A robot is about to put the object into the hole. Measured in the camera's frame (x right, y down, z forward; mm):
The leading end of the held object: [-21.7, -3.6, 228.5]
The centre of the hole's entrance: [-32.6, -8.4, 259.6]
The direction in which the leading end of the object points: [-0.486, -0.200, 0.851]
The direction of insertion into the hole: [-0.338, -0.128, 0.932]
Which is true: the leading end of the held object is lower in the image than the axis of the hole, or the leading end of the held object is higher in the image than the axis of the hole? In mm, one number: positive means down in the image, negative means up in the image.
0.5
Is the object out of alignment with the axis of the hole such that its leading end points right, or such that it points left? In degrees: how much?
9° left
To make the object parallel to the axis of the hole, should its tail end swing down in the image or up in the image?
Up
